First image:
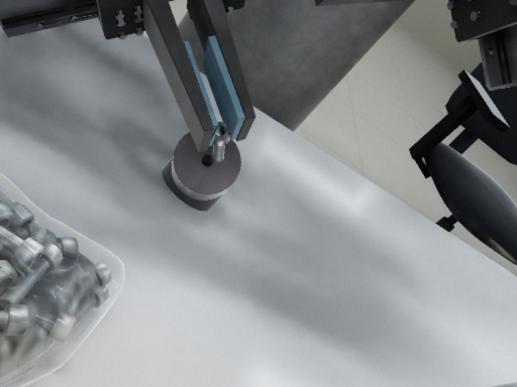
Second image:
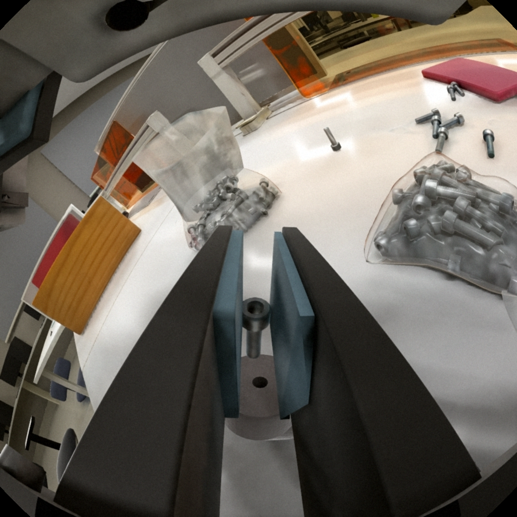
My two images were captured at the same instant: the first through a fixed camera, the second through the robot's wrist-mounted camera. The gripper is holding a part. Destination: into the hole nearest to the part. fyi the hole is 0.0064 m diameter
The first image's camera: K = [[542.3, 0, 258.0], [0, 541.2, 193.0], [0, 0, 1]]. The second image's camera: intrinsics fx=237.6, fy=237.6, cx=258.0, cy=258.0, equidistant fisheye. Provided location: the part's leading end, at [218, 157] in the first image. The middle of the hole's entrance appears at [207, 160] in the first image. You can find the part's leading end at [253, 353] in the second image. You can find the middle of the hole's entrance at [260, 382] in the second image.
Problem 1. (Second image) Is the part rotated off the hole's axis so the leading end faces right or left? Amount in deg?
Left, 1 degree
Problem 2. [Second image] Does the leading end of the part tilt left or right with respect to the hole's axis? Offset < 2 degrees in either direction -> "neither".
neither
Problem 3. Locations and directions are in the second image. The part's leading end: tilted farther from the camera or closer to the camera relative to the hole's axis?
Farther
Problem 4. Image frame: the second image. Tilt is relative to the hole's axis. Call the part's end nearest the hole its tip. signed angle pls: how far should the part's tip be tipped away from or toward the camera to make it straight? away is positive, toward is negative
-15°
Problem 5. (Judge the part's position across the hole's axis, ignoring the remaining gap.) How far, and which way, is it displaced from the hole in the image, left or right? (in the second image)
3.0 mm left
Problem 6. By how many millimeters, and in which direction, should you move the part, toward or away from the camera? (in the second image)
2.6 mm toward the camera
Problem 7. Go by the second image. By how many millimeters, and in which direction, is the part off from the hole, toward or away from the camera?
2.6 mm away from the camera
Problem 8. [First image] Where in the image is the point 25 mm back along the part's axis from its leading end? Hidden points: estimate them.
[219, 131]
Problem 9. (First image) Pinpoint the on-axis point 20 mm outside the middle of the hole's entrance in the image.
[212, 151]
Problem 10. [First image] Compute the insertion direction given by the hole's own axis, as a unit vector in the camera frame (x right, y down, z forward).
[-0.20, 0.17, 0.97]
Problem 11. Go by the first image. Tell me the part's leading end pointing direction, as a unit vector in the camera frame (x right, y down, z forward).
[-0.10, 0.40, 0.91]
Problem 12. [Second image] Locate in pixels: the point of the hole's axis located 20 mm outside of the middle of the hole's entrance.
[261, 346]
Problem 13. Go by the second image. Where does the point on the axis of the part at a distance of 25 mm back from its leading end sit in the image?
[255, 309]
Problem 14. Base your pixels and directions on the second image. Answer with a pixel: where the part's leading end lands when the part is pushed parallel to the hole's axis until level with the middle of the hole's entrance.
[252, 377]
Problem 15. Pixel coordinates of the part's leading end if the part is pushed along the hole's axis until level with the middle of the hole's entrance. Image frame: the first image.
[214, 163]
